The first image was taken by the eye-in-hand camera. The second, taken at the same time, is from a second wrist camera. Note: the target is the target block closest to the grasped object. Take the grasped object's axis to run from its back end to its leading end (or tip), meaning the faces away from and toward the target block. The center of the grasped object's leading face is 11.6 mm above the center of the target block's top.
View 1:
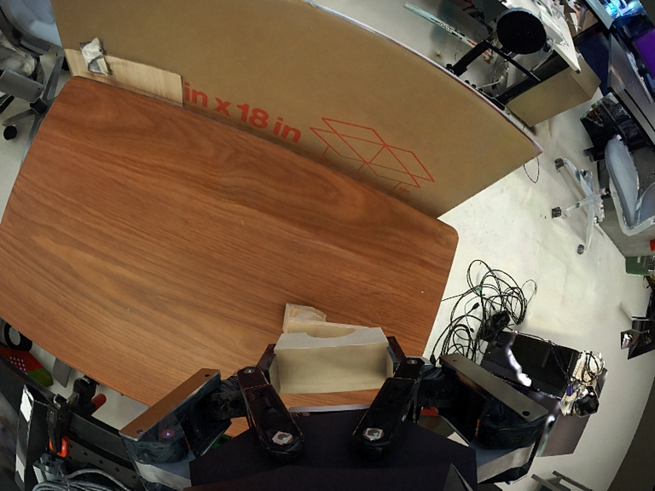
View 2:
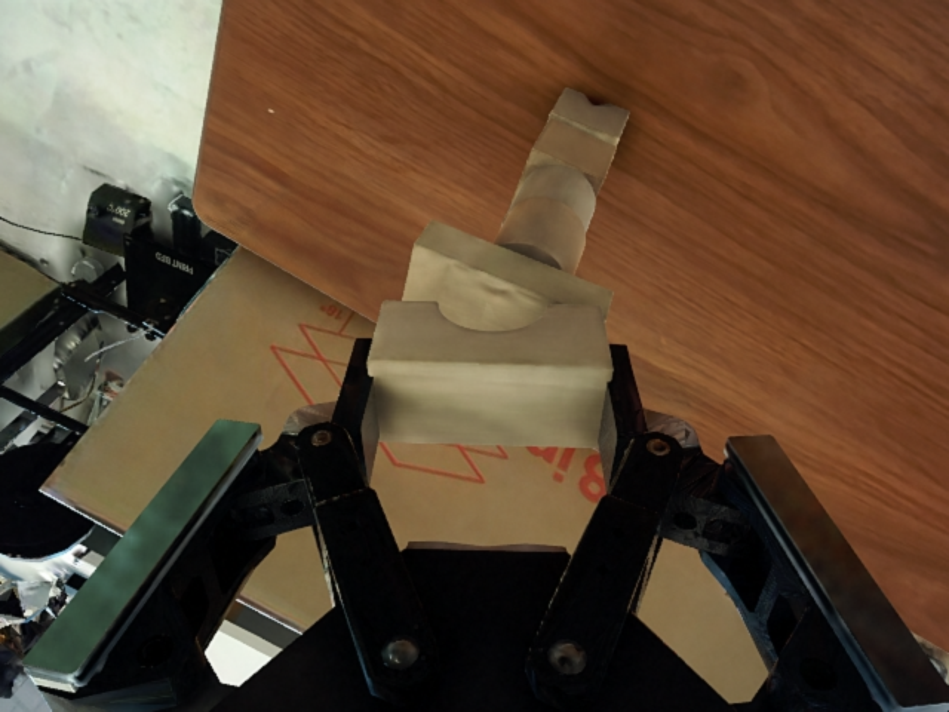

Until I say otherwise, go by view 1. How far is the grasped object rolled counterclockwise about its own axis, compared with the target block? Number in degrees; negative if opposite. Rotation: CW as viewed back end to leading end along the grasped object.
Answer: 14.4

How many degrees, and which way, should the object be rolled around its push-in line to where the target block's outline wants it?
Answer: 14.4° clockwise.

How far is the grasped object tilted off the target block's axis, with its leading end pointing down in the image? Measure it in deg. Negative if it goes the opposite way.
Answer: -4.8

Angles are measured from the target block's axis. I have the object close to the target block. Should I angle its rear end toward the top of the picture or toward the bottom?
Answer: Top

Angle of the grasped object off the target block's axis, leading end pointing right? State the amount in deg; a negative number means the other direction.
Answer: 15.3

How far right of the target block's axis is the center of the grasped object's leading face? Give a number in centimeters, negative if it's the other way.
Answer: -0.17

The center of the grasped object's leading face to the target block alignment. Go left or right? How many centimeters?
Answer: Right, 0.17 cm
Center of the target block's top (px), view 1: (330, 346)
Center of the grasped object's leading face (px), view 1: (332, 351)
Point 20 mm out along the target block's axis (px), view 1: (338, 355)
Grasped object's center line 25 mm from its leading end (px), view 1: (332, 367)
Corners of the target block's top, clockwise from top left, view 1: (288, 319), (375, 330), (368, 369), (281, 362)
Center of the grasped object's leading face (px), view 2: (490, 342)
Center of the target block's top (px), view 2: (496, 317)
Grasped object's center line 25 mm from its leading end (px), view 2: (488, 399)
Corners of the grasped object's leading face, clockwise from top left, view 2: (382, 298), (602, 304), (591, 382), (389, 376)
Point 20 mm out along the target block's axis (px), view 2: (476, 359)
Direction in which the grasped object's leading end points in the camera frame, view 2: [0.04, -0.61, 0.79]
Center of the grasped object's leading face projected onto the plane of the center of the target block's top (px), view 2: (501, 318)
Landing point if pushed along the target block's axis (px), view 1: (327, 346)
